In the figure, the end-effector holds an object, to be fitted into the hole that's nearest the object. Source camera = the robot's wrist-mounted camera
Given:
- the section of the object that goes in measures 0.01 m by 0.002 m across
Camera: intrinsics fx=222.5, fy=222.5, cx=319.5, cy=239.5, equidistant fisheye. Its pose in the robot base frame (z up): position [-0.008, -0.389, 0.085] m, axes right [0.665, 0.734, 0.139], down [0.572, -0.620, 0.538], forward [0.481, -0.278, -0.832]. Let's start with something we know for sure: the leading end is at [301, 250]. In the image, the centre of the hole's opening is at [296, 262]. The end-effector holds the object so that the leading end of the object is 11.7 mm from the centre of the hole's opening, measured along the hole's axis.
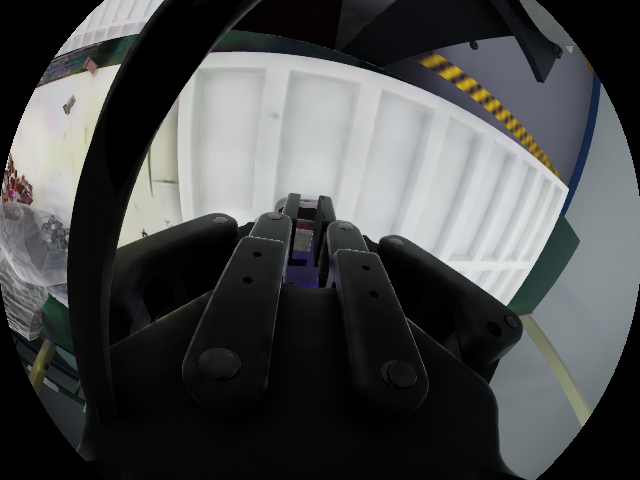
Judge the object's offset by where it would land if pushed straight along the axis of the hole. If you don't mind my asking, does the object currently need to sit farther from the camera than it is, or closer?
farther
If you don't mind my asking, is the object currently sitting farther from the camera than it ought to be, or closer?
closer
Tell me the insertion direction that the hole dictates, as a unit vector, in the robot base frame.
[0.62, -0.79, 0.00]
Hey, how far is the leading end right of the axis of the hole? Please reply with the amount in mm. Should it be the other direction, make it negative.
+1.8
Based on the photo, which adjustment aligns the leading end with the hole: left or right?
left
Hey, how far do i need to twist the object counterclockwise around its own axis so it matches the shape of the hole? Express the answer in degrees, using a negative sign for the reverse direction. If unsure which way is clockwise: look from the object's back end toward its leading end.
+7
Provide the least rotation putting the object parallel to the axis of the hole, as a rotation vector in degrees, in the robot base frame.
[0, 0, 1]
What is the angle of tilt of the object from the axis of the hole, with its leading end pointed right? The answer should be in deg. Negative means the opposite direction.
-1
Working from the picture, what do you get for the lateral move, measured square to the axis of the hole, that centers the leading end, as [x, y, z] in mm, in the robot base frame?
[-1.1, -0.8, -2.8]
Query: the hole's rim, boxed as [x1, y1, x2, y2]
[284, 258, 308, 266]
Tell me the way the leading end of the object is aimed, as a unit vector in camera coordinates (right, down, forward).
[-0.19, 0.84, 0.51]
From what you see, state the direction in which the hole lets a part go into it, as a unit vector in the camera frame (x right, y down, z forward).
[-0.17, 0.84, 0.51]
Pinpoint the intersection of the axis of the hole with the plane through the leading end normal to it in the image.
[298, 247]
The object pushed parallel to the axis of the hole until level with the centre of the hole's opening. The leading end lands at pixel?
[298, 265]
